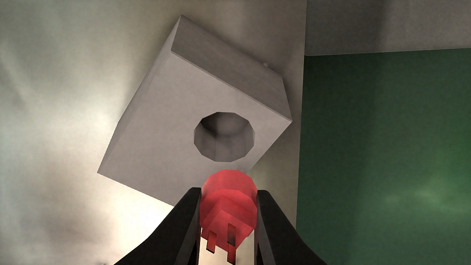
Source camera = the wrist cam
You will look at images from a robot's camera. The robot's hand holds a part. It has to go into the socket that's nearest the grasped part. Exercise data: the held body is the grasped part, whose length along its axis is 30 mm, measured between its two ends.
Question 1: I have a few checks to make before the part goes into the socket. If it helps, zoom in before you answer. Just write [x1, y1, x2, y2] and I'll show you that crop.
[110, 45, 330, 265]
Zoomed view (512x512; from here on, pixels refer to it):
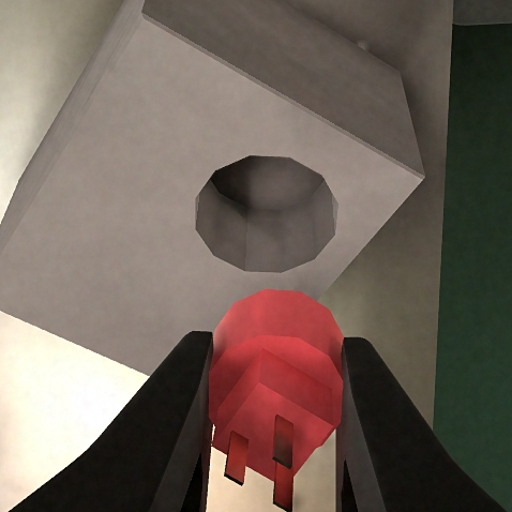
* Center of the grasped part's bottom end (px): [278, 345]
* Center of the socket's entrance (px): [266, 216]
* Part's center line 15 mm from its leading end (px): [274, 405]
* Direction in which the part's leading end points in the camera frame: [0.02, -0.33, 0.95]
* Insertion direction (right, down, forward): [-0.01, -0.56, 0.83]
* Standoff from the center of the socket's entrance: 23.3 mm
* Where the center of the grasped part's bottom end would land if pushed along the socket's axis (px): [278, 240]
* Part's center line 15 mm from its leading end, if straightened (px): [279, 431]
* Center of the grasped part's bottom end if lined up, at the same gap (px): [264, 319]
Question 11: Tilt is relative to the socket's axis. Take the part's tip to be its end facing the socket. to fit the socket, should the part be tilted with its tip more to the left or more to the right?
left
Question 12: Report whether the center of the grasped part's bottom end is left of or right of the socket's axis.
Right
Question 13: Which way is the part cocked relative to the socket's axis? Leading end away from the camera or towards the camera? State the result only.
Away
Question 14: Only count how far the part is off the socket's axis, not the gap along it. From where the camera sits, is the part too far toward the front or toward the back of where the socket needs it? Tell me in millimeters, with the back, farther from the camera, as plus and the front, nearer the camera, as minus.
+4.5 mm
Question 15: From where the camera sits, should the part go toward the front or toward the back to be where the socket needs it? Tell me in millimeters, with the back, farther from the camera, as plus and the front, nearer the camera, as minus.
-4.5 mm
